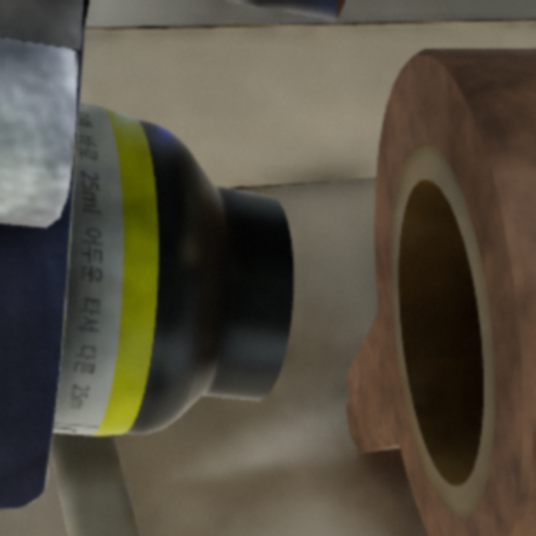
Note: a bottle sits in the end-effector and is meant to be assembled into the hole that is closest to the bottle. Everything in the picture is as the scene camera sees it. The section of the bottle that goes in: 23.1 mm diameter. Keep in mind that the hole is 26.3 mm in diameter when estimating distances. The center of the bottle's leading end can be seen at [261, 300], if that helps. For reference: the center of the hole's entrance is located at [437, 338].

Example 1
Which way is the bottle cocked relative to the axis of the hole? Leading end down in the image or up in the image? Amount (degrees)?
Down, 11.3°

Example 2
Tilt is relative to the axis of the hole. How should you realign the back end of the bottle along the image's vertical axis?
Tilt it down

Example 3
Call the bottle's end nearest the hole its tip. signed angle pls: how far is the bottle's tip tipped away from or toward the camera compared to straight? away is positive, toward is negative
+10.0°

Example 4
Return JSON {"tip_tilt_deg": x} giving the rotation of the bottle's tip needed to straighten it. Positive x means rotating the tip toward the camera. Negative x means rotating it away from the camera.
{"tip_tilt_deg": 10.0}

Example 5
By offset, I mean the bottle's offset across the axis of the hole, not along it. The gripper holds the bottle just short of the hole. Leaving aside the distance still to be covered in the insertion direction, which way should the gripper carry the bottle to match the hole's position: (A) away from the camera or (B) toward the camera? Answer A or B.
A

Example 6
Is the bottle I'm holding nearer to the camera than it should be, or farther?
It's nearer than it should be.
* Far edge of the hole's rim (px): [401, 338]
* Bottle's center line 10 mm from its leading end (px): [134, 282]
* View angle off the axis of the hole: 74.7°

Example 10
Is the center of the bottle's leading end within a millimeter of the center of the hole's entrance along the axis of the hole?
No
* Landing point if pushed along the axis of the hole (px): [441, 287]
